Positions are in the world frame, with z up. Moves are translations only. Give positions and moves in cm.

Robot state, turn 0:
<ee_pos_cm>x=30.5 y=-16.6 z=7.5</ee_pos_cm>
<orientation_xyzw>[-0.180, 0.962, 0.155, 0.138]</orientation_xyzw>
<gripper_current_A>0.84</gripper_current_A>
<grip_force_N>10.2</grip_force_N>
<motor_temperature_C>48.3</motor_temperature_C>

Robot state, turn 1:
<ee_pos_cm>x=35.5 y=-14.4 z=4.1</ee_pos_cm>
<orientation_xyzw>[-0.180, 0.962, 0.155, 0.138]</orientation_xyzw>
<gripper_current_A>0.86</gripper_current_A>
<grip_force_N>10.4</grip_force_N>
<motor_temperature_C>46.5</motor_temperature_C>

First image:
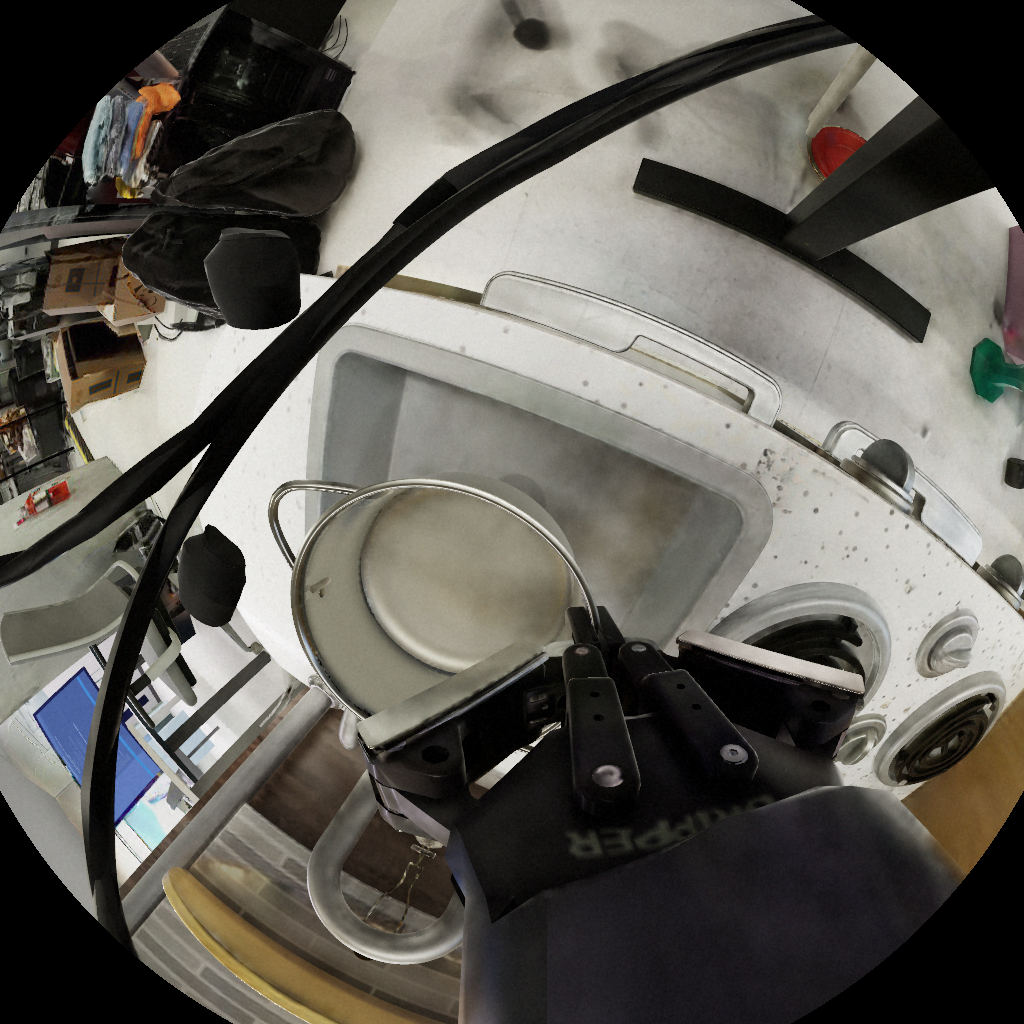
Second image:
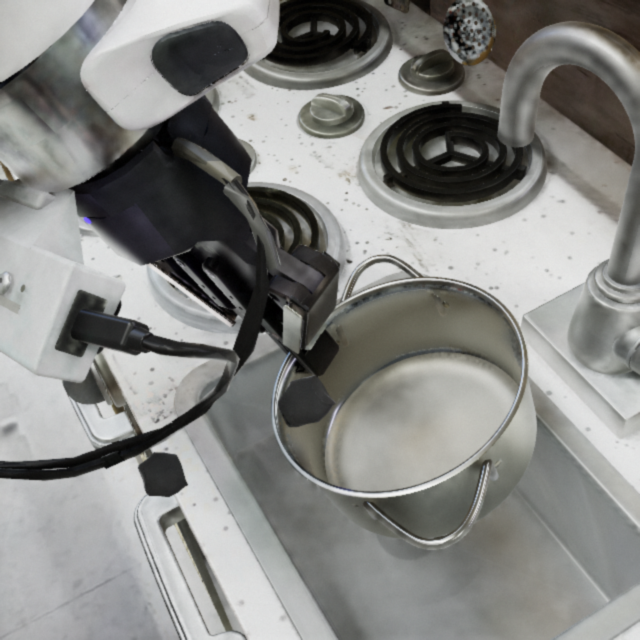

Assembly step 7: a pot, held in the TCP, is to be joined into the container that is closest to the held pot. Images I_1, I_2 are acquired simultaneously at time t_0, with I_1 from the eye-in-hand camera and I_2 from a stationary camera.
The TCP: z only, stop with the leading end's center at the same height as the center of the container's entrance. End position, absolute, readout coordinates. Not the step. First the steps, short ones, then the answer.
Now at x=35.5 y=-14.4 z=4.1
Move by x=0.0 y=0.0 z=-1.4
x: 35.5 + 0.0 = 35.5
y: -14.4 + 0.0 = -14.4
z: 4.1 - 1.4 = 2.7
Answer: x=35.5 y=-14.4 z=2.7
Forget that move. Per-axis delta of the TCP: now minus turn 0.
x=5.0 y=2.2 z=-3.4
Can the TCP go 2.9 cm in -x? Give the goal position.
x=32.6 y=-14.4 z=4.1
